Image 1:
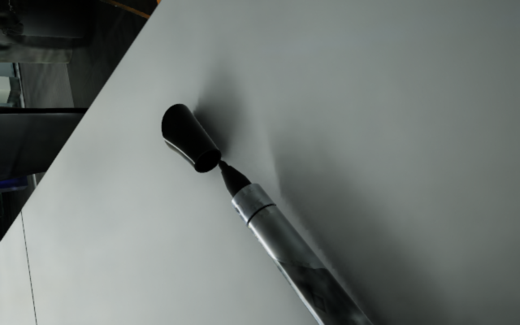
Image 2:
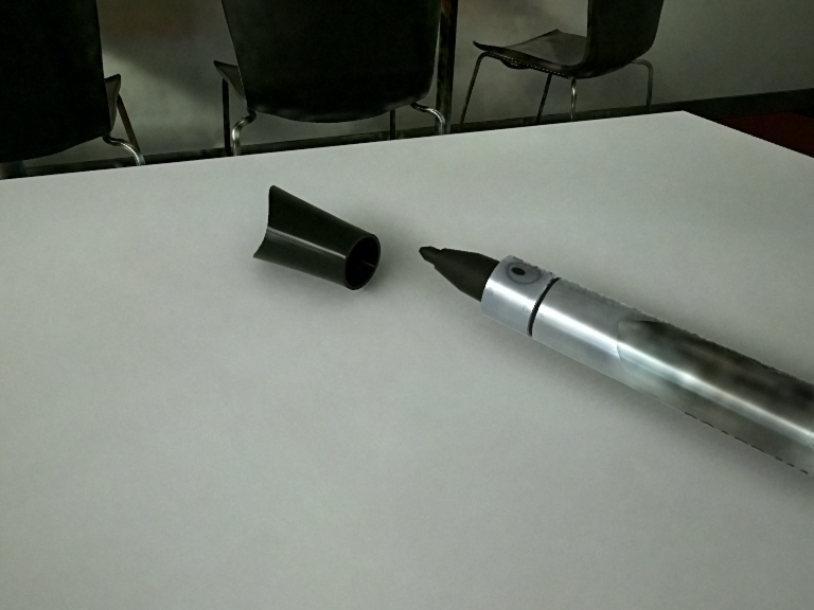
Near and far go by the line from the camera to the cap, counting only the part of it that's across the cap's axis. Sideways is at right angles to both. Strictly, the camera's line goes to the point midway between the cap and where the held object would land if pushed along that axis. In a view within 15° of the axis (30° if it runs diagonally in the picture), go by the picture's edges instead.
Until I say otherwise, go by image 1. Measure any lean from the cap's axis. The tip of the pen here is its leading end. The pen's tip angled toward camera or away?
toward
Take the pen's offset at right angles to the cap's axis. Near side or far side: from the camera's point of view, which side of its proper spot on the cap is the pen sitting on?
Near side
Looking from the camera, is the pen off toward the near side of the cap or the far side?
Near side
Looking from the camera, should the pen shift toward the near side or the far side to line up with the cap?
Far side
